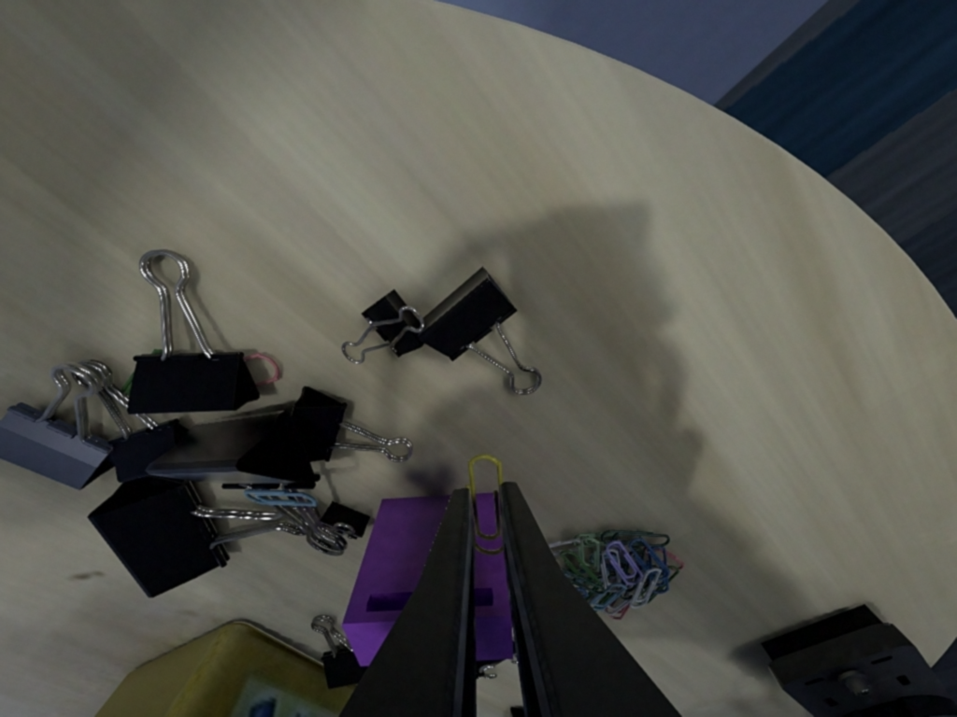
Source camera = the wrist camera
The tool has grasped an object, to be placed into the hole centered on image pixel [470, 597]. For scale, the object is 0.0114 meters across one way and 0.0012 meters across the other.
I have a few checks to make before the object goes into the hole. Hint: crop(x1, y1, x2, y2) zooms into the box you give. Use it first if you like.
crop(400, 470, 620, 690)
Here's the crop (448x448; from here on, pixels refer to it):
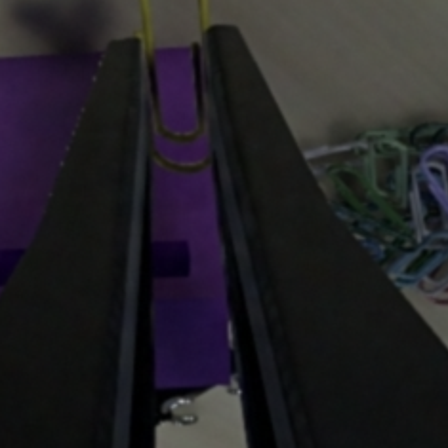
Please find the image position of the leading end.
[183, 171]
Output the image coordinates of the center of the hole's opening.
[143, 260]
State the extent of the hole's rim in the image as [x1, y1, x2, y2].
[94, 239, 192, 281]
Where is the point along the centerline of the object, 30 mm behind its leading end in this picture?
[171, 31]
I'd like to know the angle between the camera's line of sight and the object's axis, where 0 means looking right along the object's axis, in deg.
36 degrees
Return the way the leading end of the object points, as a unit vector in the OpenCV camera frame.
[0.07, 0.92, 0.38]
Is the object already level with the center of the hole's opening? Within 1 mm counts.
no
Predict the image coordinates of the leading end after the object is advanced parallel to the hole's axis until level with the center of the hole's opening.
[187, 217]
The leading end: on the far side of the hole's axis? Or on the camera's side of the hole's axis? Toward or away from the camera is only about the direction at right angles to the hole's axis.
far side
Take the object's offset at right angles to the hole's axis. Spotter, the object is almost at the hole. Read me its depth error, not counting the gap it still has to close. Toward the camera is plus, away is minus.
-5.5 mm
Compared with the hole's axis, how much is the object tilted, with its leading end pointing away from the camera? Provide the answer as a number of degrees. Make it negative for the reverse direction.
-3
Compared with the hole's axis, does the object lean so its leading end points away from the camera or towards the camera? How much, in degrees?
towards, 3 degrees
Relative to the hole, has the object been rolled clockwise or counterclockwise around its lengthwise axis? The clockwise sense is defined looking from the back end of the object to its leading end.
clockwise
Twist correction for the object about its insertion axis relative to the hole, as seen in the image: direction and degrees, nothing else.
counterclockwise 9°
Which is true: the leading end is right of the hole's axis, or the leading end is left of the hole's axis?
right
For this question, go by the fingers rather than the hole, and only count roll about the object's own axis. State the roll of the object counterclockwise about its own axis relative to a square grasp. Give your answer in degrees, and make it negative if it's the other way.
-10
